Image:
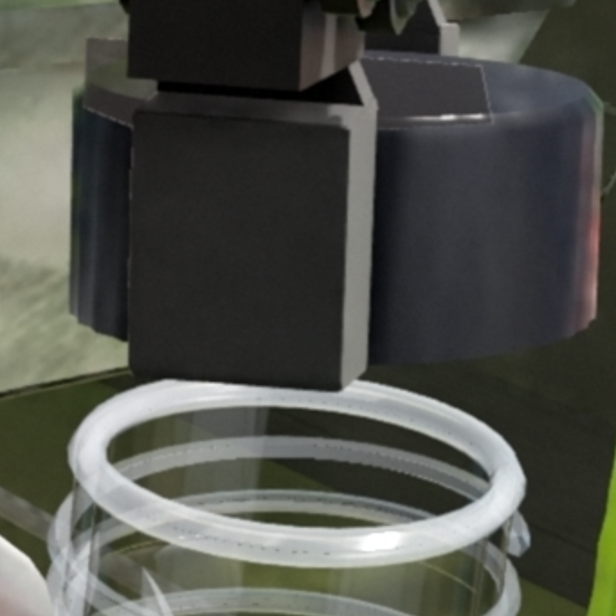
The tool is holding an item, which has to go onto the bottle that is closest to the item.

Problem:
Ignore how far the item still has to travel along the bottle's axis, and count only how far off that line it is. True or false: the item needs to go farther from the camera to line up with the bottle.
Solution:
False

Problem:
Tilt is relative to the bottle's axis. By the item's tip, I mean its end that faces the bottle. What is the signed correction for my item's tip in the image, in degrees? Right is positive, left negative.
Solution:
-5°

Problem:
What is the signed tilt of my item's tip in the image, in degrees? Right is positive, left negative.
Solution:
5°

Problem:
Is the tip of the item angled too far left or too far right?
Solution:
Too far right

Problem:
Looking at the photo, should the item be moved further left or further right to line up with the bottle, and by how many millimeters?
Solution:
Further left, 1.3 mm

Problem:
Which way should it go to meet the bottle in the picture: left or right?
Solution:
Left

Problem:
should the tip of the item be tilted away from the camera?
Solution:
yes

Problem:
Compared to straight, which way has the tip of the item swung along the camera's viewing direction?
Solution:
Toward the camera

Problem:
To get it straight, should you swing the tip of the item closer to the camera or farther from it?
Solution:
farther
